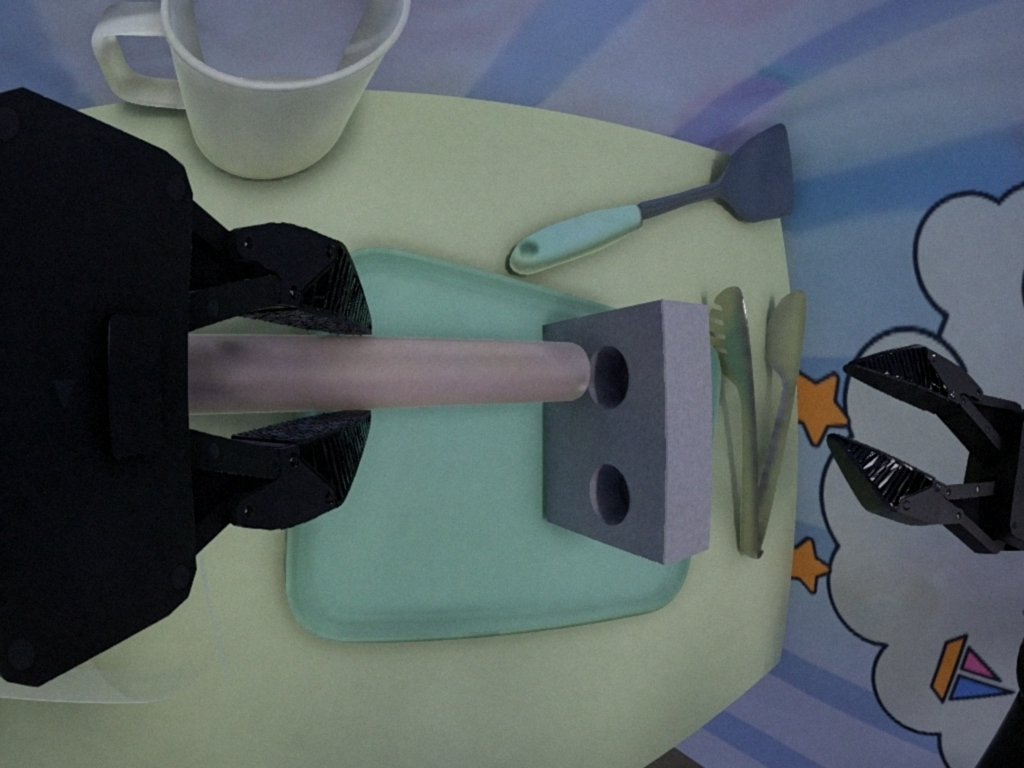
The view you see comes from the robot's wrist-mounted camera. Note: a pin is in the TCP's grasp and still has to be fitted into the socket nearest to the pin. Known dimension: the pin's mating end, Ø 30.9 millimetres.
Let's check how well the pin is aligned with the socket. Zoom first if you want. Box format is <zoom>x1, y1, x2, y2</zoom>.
<zoom>360, 200, 660, 500</zoom>
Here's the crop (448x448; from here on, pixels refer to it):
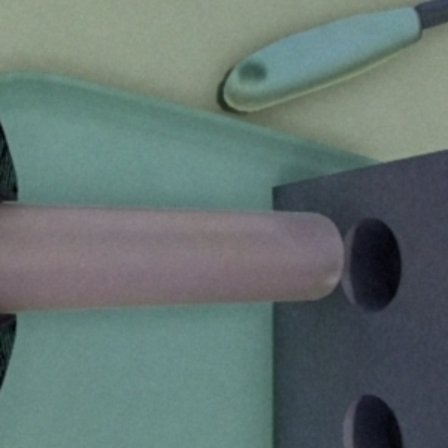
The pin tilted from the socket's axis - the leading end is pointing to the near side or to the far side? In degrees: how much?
4° to the far side
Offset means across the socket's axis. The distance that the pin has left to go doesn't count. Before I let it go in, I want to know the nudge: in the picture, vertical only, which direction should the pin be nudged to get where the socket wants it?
Down
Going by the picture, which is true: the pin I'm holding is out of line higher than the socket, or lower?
higher
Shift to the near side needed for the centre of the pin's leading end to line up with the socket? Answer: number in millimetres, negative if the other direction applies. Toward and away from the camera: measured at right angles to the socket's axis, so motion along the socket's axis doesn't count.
11.0
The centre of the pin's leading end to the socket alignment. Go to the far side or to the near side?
Near side
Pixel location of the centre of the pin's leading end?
(318, 256)
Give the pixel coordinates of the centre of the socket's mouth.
(368, 265)
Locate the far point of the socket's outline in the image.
(338, 265)
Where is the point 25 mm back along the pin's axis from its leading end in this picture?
(259, 256)
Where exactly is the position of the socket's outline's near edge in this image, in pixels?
(401, 265)
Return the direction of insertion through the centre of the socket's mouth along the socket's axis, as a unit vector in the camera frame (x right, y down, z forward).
[0.88, -0.02, 0.48]
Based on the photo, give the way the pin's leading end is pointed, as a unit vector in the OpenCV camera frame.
[0.84, -0.02, 0.54]
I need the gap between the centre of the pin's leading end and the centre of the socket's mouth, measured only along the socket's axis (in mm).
13.7
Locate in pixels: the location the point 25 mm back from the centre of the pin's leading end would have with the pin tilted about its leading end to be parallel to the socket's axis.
(256, 257)
